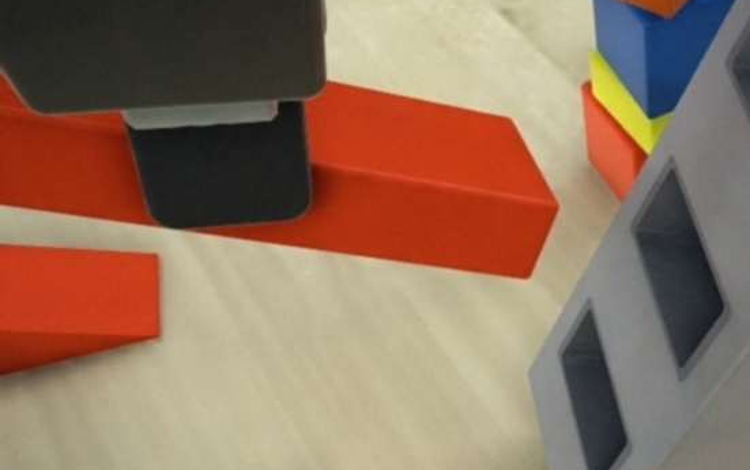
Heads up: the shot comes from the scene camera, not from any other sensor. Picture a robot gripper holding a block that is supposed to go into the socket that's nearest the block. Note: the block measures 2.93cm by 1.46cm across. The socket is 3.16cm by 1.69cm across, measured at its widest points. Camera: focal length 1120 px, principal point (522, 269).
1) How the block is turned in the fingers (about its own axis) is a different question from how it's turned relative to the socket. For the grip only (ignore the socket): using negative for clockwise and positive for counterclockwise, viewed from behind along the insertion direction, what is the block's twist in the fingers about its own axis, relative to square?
15°

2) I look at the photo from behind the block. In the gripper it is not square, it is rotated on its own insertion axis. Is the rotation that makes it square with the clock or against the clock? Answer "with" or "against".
with

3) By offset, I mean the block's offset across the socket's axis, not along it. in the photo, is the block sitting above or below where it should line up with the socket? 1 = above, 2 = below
1

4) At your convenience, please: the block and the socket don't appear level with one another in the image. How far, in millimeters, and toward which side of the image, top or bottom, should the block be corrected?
Toward the bottom, 9.1 mm

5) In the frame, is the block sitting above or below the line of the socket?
Above

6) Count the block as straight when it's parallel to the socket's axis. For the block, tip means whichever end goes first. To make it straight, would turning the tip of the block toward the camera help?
Yes

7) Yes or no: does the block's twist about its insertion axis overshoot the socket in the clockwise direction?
No

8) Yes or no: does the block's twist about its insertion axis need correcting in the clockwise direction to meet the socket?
Yes

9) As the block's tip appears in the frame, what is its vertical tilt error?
Tip tilted down

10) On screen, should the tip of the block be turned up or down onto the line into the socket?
up

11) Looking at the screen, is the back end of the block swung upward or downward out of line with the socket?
upward

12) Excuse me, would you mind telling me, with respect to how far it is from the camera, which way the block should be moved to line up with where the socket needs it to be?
Nearer the camera

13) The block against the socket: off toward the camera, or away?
away

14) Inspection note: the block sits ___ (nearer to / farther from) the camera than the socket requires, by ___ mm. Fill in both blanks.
Farther from, 5.4 mm
